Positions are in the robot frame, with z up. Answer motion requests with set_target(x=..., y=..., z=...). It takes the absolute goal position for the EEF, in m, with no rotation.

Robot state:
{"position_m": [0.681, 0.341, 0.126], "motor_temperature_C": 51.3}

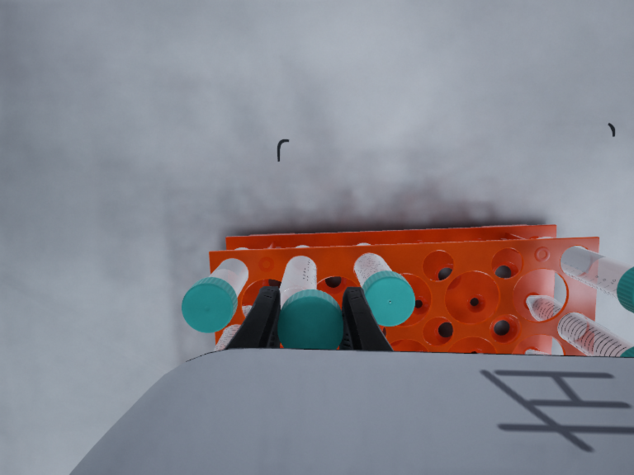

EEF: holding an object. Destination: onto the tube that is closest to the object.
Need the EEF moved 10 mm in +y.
set_target(x=0.681, y=0.351, z=0.126)
